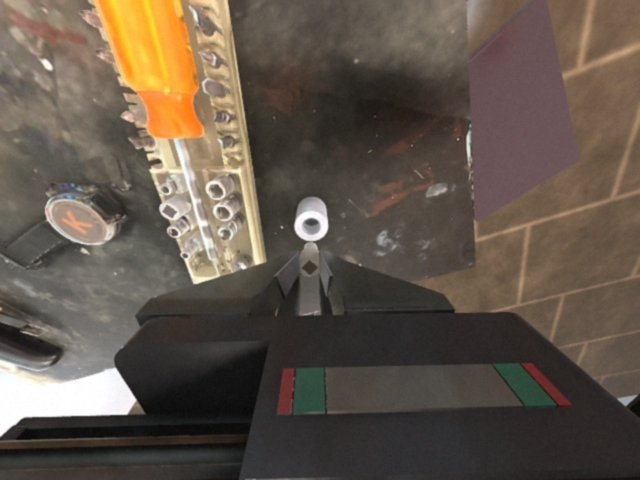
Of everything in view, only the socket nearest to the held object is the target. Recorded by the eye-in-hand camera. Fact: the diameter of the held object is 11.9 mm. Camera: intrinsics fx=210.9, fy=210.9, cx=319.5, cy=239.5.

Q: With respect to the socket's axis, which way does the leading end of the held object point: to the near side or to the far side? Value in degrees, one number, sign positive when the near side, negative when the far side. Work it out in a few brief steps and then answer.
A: If it were straight, the held object would be seen about 32° from end-on
It's seen about 25° from end-on
Its rear end leans 32 - 25 = 7° to the near side, so its leading end points to the far side
Answer: -7

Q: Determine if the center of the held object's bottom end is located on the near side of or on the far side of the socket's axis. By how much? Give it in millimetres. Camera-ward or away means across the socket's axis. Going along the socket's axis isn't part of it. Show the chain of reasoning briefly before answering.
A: Leading end at [310, 247], socket at [311, 226]
Gap along the axis ≈ 18.1 mm
Pushed straight in, it lands at [311, 234]
Its miss has a component of 7.6 px to the far side
Scale that way ≈ 1.26 px/mm
Offset = 7.6 / 1.26 = 6.0 mm
Answer: Far side, 6.0 mm

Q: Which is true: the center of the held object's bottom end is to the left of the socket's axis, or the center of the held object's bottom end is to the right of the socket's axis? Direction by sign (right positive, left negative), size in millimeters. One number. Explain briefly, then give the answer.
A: Leading end at [310, 247], socket at [311, 226]
Gap along the axis ≈ 18.1 mm
Pushed straight in, it lands at [311, 234]
Its miss has a component of 0.3 px right
Scale that way ≈ 1.42 px/mm
Offset = 0.3 / 1.42 = 0.2 mm
Answer: +0.2

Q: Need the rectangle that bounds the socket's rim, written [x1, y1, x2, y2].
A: [301, 218, 320, 235]

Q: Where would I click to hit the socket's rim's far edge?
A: [310, 235]

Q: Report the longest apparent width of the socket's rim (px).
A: 19 px

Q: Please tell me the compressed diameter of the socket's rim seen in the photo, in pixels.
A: 17 px

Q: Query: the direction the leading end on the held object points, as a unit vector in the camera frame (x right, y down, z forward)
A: [-0.02, -0.39, 0.92]

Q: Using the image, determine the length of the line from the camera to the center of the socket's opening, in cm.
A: 14.8 cm
